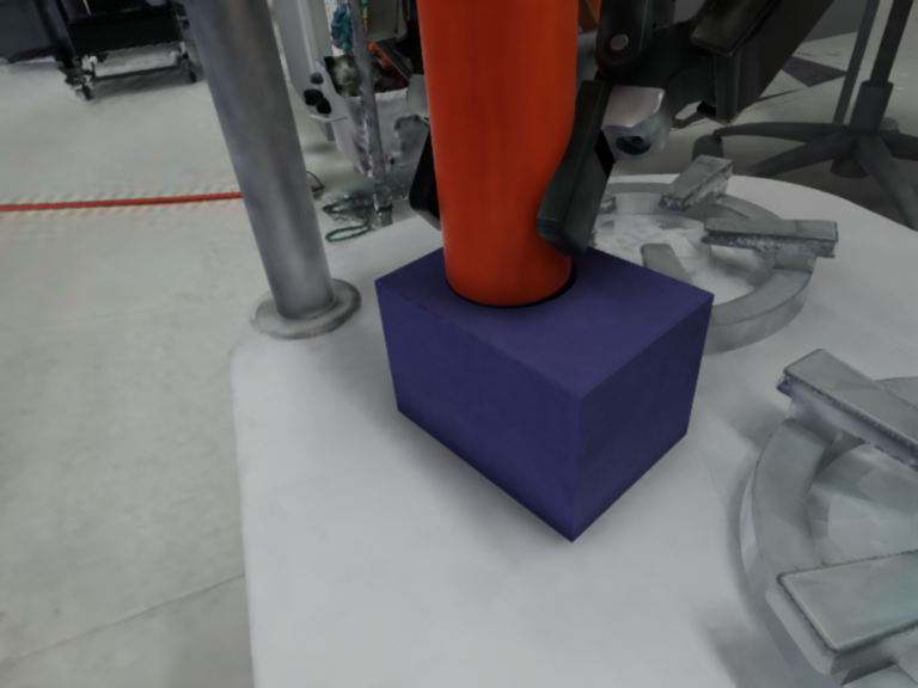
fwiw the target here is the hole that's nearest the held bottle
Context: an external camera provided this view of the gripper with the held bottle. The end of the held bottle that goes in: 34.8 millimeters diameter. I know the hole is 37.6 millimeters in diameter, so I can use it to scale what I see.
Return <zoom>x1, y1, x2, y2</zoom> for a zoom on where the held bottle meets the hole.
<zoom>300, 10, 730, 440</zoom>
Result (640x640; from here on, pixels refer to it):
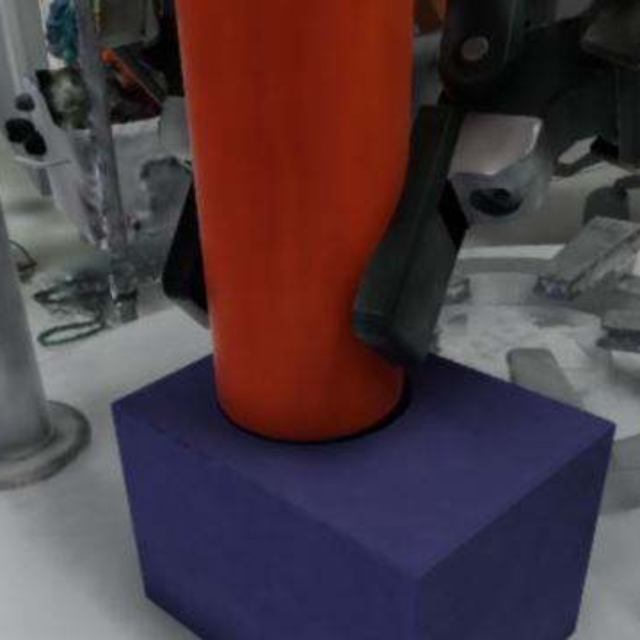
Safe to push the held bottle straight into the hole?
No. Shift the held bottle 2.5 mm away from the camera. Then push it straight in.
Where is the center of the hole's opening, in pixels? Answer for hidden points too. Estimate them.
(313, 390)
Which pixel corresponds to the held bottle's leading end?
(309, 393)
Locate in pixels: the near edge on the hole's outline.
(315, 445)
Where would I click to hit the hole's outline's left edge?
(216, 394)
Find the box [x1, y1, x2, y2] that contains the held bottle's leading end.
[219, 349, 401, 444]
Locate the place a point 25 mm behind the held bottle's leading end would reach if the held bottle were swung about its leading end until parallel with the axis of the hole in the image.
(305, 269)
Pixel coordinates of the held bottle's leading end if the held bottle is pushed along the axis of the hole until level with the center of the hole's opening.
(309, 397)
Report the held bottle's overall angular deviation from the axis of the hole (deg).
0
